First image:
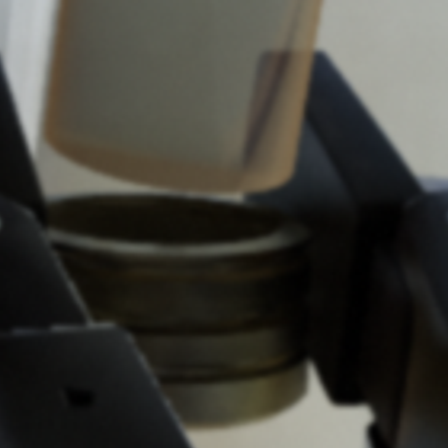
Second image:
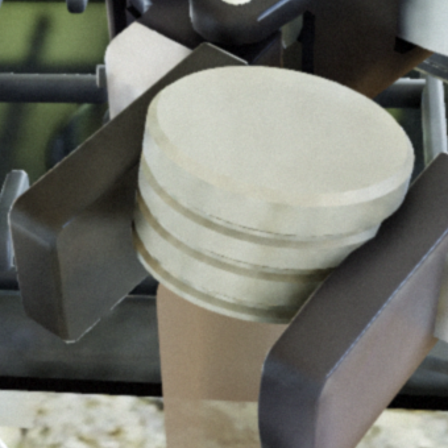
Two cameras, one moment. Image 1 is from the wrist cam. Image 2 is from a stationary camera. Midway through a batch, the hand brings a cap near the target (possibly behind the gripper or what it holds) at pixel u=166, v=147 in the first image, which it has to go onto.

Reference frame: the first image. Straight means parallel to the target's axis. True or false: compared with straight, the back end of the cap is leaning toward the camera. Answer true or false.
true
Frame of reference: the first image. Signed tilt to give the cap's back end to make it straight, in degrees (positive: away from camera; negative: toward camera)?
+9°
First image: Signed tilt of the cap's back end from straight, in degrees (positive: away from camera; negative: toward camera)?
-9°
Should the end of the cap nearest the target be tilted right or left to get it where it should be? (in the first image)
right
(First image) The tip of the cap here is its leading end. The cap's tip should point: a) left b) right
b
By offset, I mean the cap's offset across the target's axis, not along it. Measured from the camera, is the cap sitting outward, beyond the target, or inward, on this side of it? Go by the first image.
Inward
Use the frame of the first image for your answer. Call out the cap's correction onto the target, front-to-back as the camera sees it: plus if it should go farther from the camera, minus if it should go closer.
+0.7 mm
